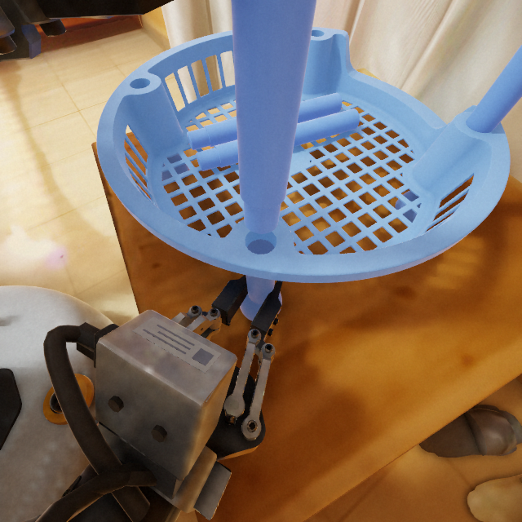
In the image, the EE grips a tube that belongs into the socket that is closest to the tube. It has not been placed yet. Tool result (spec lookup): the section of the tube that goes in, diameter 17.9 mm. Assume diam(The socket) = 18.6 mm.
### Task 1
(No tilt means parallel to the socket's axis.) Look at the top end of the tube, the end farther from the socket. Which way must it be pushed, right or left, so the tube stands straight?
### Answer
Left
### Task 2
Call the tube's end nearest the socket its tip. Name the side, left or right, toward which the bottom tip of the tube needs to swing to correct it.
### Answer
right
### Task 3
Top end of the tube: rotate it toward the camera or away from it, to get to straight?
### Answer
Toward
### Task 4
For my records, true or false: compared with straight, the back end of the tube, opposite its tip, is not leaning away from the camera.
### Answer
False
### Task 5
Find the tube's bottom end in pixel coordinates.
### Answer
(261, 221)
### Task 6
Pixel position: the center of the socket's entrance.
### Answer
(260, 240)
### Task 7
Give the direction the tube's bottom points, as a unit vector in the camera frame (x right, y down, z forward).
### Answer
[-0.04, 0.54, 0.84]
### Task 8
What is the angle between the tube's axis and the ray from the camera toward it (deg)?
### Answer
42
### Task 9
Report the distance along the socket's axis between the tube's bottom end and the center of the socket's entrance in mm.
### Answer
19 mm
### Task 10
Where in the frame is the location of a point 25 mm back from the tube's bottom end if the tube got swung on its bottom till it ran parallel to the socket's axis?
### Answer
(261, 185)
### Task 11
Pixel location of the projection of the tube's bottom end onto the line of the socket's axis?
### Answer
(260, 220)
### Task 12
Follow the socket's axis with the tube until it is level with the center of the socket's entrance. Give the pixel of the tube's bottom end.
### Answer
(261, 241)
